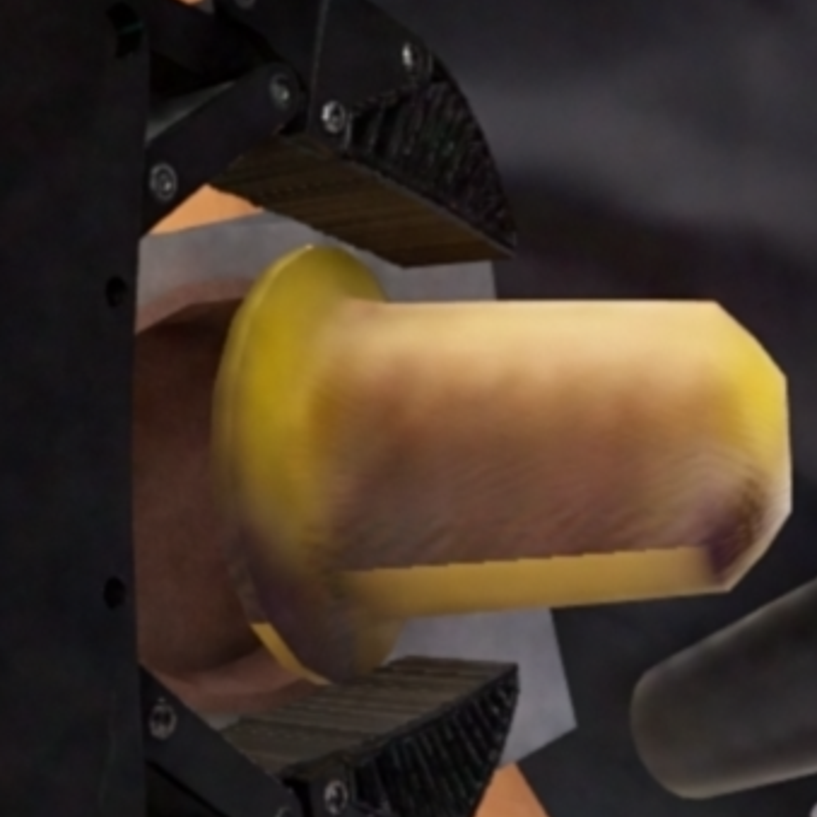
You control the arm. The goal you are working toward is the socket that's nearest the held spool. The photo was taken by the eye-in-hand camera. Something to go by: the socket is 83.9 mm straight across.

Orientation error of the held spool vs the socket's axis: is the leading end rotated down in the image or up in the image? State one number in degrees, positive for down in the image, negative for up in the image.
0
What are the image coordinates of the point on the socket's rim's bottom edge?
[265, 692]
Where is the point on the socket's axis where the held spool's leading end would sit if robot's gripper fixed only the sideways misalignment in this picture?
[308, 494]
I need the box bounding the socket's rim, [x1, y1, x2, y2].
[68, 298, 400, 693]
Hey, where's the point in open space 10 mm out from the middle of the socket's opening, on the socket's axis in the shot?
[266, 495]
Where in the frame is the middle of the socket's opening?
[247, 496]
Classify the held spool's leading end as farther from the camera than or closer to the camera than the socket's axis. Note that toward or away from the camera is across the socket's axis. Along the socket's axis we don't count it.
farther
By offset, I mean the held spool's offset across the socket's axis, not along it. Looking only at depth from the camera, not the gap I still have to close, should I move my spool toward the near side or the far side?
Toward the near side.
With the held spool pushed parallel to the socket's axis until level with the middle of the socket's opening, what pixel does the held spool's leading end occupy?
[265, 469]
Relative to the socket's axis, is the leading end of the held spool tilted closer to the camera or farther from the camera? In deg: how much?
32° closer
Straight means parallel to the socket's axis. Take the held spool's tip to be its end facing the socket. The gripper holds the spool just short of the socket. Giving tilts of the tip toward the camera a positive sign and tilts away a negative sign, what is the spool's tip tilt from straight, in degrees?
+32°
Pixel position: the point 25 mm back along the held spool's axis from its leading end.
[443, 458]
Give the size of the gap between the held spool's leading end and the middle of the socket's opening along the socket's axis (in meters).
0.0296
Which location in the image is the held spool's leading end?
[328, 464]
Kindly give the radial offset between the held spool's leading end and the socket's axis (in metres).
0.0074
